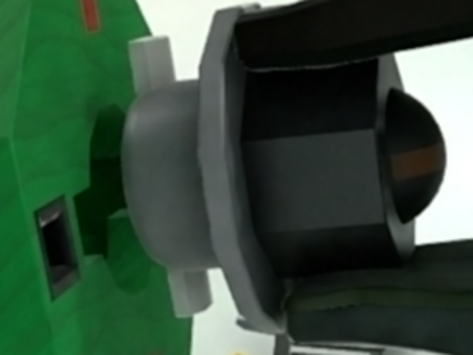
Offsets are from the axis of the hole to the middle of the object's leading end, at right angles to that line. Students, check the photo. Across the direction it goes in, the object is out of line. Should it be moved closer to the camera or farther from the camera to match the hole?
Farther
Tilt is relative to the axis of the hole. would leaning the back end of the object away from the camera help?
yes
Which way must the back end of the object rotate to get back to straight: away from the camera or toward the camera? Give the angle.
Away from the camera, 4°
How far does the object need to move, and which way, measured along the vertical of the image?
2 mm toward the bottom
